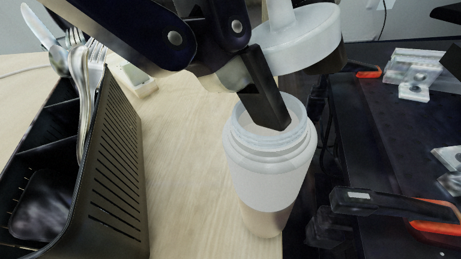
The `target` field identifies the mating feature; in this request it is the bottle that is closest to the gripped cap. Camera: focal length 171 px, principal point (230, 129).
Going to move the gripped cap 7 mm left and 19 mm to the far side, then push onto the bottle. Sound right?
No. That move goes the wrong way. Tilt the gripped cap's upper end 16.5° right, pivoting on its bottom. Shift the gripped cap 7 mm left and 19 mm to the near side. Then push it straight on.
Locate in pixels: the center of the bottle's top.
(267, 111)
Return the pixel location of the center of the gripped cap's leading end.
(288, 51)
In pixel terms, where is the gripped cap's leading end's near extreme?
(287, 74)
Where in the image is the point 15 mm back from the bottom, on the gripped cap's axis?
(280, 14)
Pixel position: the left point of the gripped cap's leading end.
(246, 63)
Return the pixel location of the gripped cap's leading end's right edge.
(340, 34)
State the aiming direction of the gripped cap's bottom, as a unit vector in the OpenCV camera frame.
[0.40, 0.67, 0.62]
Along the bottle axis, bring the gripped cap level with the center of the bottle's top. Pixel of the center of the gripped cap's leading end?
(284, 87)
